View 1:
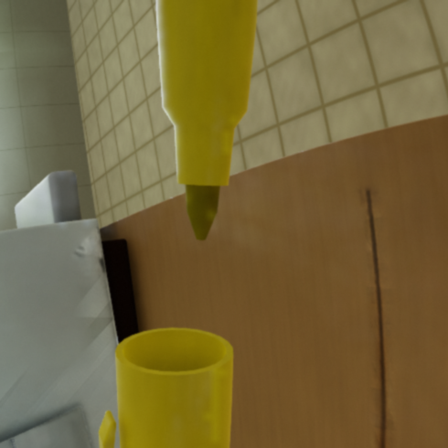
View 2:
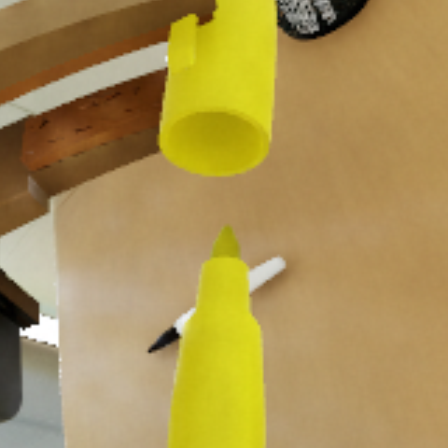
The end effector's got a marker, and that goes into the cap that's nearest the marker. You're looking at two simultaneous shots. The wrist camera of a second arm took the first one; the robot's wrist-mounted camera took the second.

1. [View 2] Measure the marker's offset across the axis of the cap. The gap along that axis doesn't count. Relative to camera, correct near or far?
Near
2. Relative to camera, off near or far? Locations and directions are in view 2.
Far
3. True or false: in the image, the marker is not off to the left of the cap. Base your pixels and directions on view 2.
True
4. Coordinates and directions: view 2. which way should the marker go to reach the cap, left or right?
left
